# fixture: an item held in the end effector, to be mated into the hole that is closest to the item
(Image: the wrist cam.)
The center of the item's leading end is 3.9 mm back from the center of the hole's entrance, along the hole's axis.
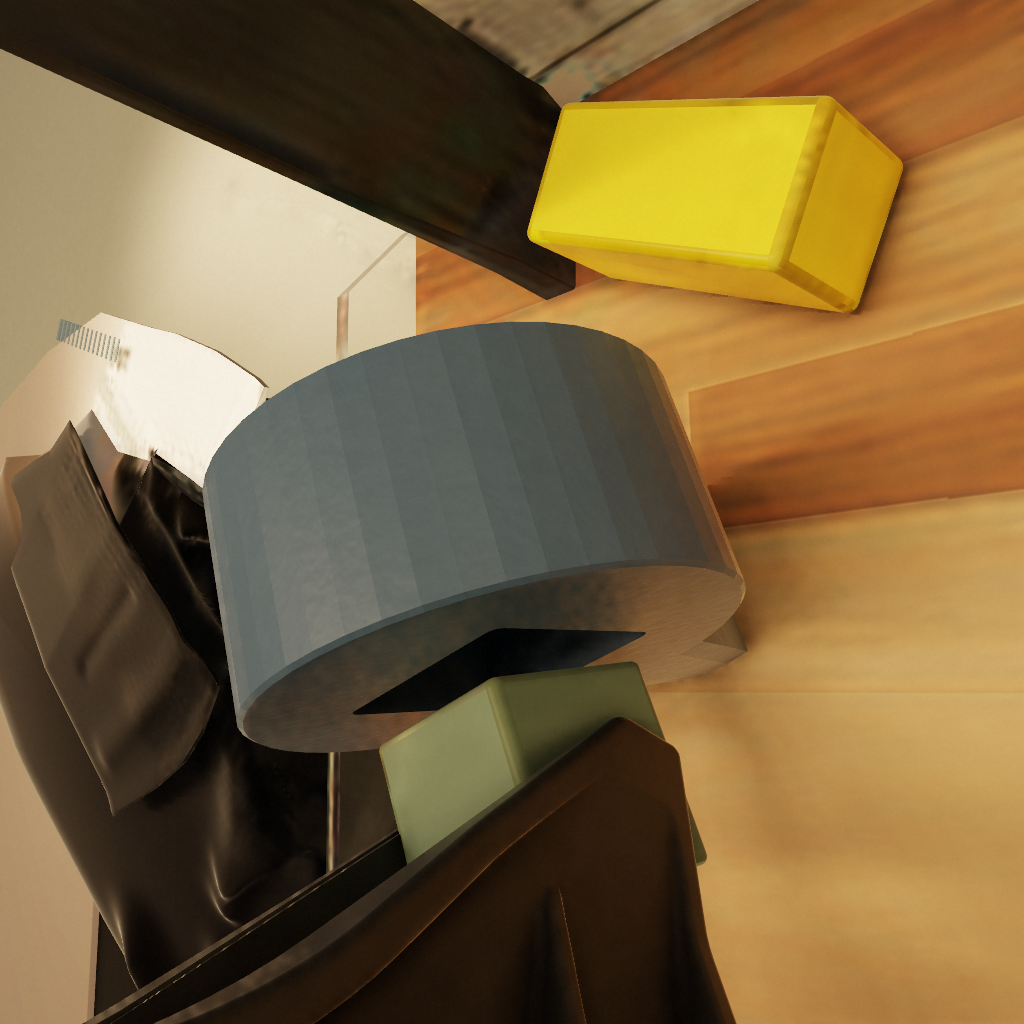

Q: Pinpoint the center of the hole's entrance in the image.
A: (500,673)
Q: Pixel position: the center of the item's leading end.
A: (506,701)
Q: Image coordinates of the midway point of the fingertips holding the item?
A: (561,768)
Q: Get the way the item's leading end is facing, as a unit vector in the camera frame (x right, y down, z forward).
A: [-0.29, -0.89, 0.36]
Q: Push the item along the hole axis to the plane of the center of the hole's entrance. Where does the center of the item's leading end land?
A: (500,676)
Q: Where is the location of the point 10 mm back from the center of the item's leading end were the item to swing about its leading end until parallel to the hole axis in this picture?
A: (524,768)
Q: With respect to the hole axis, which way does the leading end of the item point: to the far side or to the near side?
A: near side
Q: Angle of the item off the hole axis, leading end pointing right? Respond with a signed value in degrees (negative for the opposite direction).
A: -2
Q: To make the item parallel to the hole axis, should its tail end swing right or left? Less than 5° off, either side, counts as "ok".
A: ok
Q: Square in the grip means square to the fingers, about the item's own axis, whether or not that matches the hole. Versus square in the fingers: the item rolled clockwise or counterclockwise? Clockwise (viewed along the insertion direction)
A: counterclockwise
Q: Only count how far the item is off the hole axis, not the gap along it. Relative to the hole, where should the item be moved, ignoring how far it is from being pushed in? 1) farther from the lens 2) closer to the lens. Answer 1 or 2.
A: 2
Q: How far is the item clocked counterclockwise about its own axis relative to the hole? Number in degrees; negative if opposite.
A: +5
